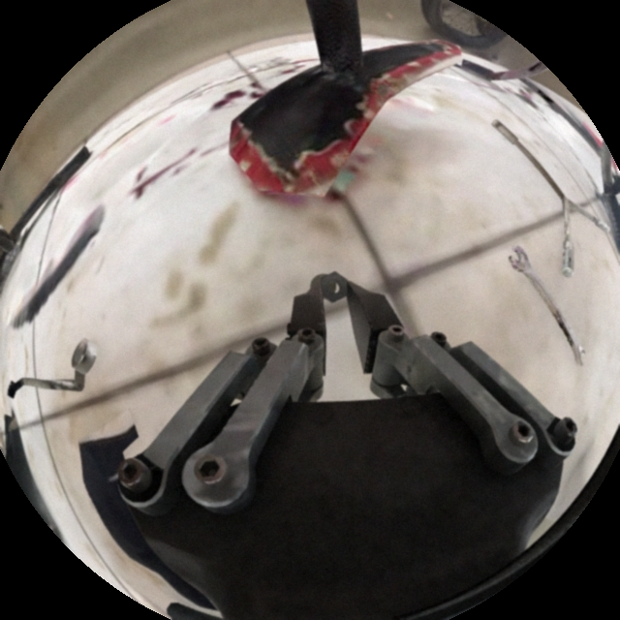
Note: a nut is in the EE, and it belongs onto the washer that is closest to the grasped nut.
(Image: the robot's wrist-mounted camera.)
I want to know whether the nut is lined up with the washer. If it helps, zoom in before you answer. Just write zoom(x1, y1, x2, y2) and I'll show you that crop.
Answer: zoom(280, 250, 380, 350)
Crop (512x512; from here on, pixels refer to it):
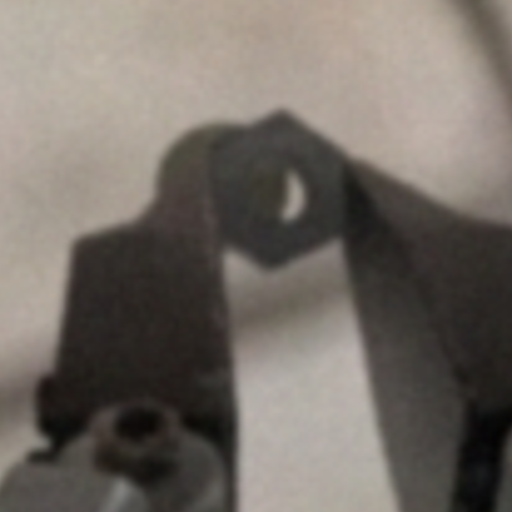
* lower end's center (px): (271, 198)
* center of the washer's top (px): (222, 183)
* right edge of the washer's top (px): (291, 183)
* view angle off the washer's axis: 20°
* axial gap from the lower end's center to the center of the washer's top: 6.9 mm
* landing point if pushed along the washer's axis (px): (270, 217)

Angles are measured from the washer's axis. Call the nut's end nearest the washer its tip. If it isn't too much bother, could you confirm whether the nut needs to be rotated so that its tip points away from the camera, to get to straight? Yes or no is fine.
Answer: No

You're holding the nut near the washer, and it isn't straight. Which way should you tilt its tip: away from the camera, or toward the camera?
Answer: toward

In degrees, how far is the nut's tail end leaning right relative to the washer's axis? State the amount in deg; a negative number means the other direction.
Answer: 4

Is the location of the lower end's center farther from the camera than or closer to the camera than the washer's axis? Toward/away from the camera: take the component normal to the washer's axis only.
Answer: closer
